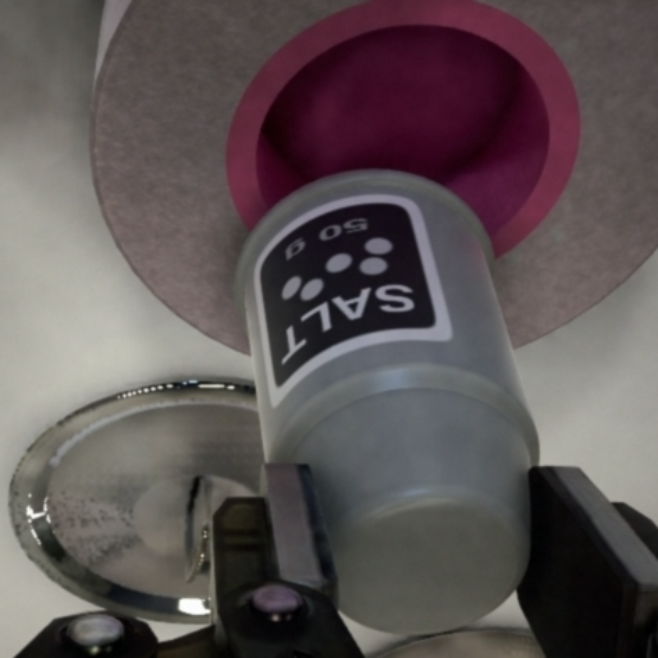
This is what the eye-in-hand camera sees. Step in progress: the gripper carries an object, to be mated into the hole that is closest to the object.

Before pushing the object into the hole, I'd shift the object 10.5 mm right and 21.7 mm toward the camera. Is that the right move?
No. Swing the object's back end 6° away from the camera, pivoting on its leading end. Then make that move, and guide it straight in.
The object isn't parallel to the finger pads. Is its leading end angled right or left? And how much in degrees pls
0°
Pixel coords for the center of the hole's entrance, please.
[401, 157]
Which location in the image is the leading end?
[362, 278]
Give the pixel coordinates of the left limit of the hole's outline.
[258, 187]
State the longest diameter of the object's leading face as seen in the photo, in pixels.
257 px
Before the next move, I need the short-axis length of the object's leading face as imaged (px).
209 px
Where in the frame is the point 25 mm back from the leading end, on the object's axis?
[380, 362]
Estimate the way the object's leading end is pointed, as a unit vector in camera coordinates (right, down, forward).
[-0.01, -0.59, 0.81]
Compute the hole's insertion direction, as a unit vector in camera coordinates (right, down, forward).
[0.00, -0.67, 0.74]
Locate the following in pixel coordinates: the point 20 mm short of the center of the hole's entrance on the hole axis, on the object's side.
[417, 229]
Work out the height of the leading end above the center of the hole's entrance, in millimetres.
3.5 mm
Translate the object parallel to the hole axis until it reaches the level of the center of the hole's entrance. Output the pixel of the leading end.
[360, 265]
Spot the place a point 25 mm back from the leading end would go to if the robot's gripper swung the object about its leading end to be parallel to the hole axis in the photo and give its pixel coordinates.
[378, 374]
